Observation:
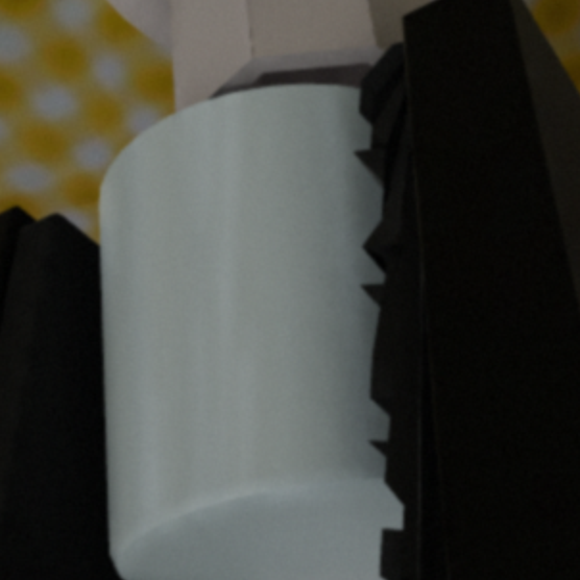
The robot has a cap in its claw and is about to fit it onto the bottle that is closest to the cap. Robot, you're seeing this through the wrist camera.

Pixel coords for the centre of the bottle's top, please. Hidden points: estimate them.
(318, 153)
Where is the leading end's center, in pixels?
(284, 195)
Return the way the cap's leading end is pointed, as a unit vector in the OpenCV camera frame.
[-0.12, -0.87, 0.48]
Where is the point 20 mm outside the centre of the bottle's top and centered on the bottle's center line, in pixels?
(353, 395)
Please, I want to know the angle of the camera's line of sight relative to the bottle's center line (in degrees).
47
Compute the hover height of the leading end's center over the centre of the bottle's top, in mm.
1.9
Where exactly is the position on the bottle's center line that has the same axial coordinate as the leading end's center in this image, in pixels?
(321, 173)
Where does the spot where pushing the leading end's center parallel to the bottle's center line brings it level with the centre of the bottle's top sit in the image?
(281, 175)
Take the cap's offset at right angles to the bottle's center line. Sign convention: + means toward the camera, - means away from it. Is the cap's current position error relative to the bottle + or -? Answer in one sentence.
The error is -.
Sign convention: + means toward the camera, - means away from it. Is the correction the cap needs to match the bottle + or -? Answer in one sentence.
The correction is +.
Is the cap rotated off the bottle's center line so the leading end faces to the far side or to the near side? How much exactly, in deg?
8° to the near side
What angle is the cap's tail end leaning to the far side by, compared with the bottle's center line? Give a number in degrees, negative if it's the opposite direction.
8
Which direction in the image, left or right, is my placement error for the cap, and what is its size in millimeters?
Left, 2.8 mm
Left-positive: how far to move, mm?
-2.8 mm
